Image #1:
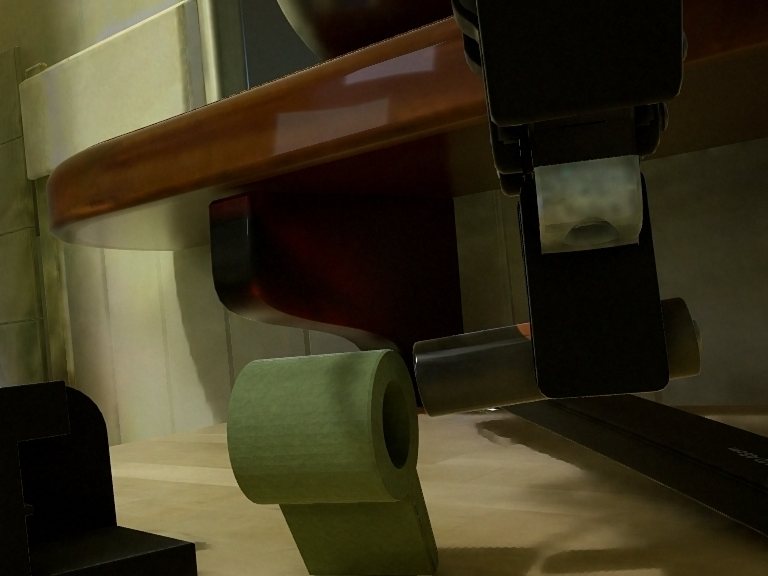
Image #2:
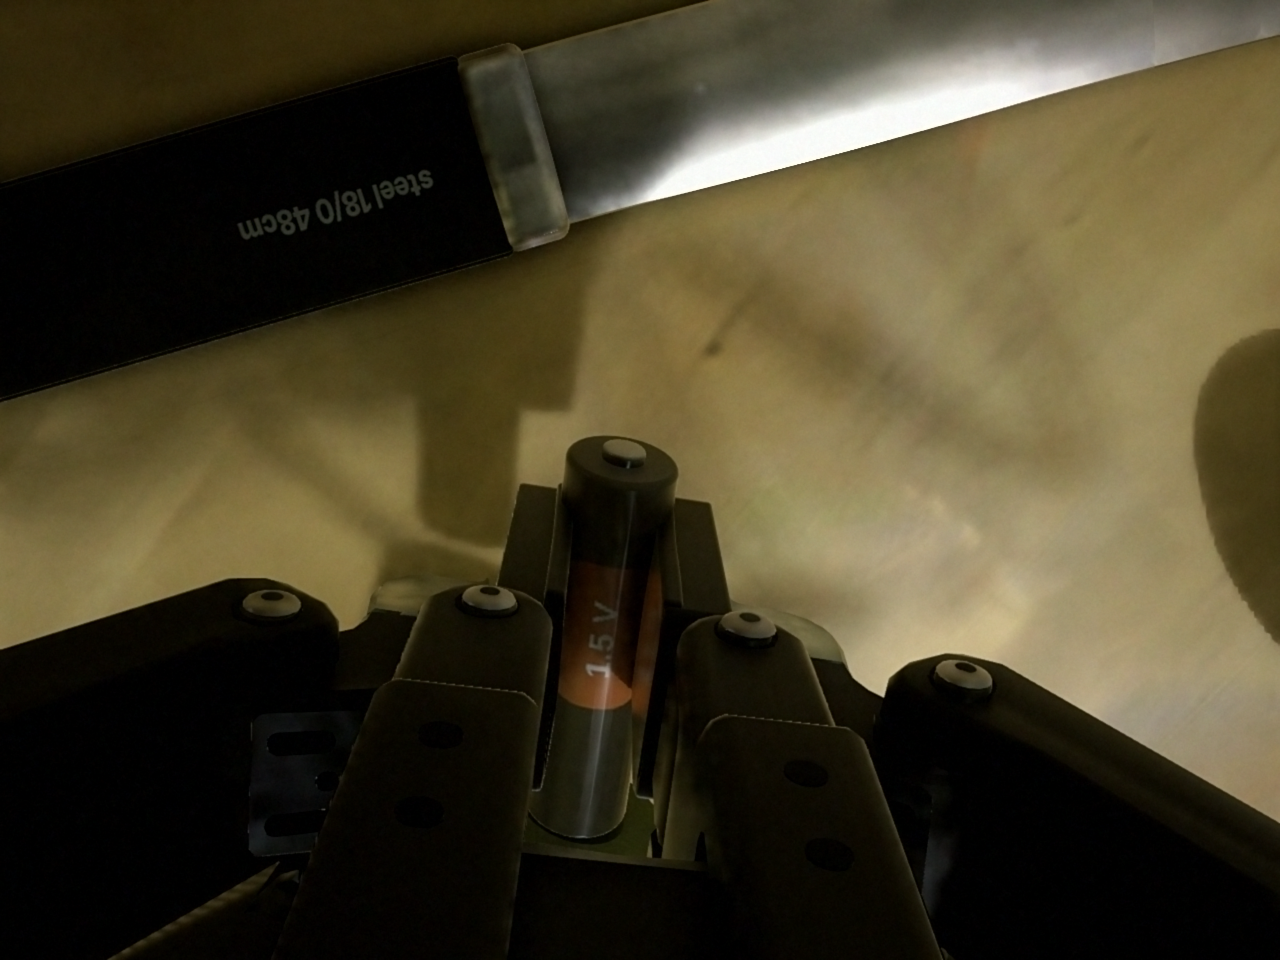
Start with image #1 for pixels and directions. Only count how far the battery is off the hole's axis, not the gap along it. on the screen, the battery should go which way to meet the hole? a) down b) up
a
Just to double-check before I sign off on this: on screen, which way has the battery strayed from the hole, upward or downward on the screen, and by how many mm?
Upward, 7.7 mm
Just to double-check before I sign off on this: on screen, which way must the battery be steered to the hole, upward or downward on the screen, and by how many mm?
Downward, 7.7 mm
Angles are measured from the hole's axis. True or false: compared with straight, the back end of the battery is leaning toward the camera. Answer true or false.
false
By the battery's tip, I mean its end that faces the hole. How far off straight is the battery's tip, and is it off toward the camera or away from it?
8°, toward the camera
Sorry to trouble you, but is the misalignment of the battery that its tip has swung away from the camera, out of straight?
No
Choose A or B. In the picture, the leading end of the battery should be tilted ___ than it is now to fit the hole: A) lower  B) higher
B
